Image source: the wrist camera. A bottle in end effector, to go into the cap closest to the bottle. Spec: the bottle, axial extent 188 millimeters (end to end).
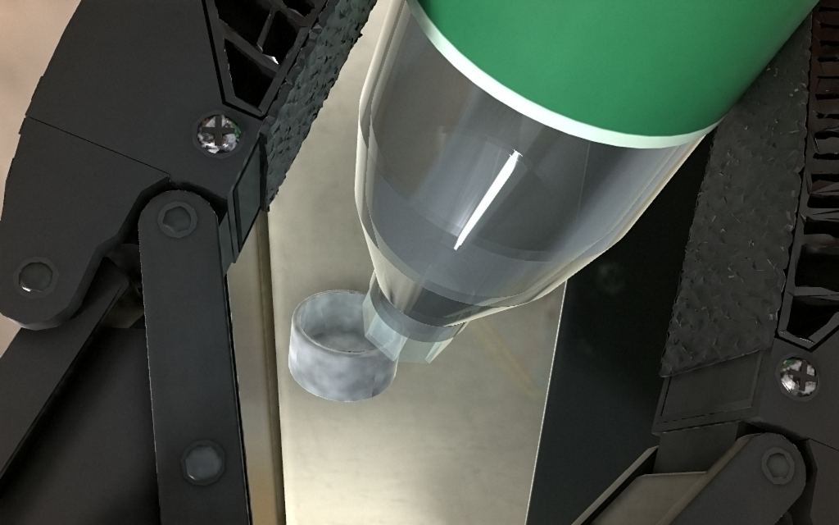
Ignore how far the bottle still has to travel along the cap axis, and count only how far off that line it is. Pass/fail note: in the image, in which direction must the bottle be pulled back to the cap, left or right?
Left

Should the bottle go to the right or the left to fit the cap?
It should go to the left.

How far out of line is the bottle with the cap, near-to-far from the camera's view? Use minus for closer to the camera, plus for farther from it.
-6.2 mm

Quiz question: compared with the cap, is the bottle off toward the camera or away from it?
Toward it

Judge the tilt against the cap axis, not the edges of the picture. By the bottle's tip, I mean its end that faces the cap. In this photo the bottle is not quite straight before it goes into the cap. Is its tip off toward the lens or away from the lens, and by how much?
Away from the lens, 19°

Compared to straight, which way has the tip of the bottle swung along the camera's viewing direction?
Away from the camera

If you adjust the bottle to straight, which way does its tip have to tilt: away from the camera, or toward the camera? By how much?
Toward the camera, 19 degrees

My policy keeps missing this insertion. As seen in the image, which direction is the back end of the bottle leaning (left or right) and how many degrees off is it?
Right, 10 degrees
